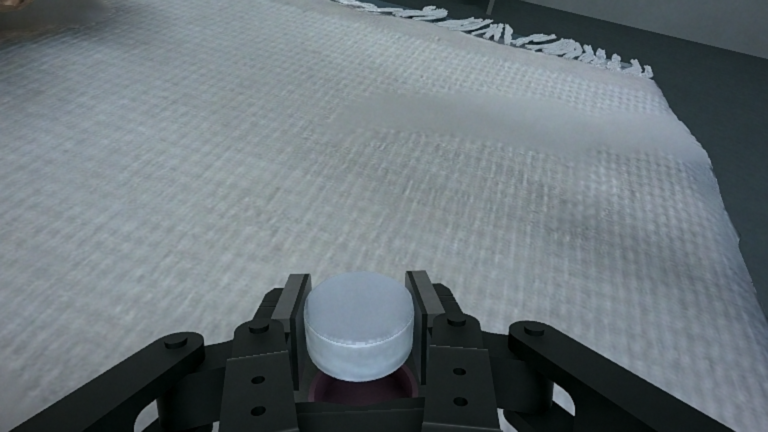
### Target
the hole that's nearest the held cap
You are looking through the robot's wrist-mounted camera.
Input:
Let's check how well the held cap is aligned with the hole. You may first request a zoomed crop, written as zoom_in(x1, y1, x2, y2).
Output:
zoom_in(250, 232, 450, 432)
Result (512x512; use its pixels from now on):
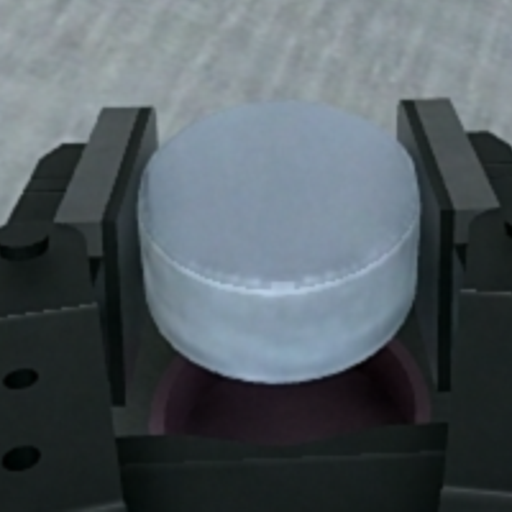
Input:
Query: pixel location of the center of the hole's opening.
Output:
[290, 407]
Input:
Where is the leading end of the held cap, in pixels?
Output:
[281, 279]
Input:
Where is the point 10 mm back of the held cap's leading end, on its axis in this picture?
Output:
[280, 220]
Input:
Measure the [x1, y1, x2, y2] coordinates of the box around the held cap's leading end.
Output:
[145, 189, 415, 389]
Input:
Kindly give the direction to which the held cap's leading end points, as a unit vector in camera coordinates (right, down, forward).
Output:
[-0.01, 0.87, 0.50]
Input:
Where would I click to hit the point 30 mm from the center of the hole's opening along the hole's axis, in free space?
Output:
[280, 248]
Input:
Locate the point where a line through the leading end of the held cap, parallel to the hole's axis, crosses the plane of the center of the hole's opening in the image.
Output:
[290, 422]
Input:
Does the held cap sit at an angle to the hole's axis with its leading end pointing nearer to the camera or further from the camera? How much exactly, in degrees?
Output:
1° further
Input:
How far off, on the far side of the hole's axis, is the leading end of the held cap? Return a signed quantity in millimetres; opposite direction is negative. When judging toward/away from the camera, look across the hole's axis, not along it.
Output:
-2.6
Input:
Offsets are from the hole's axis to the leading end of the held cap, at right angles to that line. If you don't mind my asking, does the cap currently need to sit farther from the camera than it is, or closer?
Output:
farther
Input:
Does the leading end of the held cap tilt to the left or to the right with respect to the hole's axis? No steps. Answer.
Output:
left
